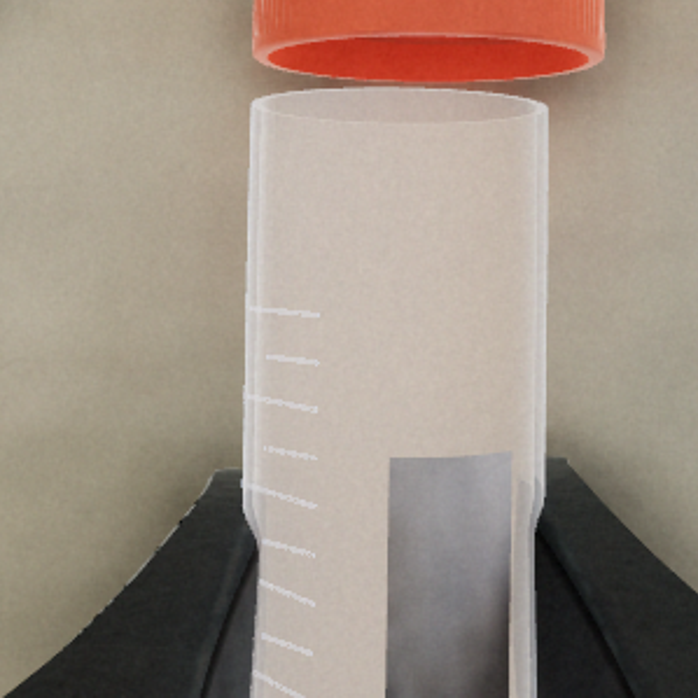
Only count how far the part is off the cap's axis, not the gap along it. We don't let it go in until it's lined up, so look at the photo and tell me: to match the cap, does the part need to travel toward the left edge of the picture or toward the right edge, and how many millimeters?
Toward the right edge, 2.8 mm
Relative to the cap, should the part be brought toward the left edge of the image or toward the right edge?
It should be brought toward the right edge.
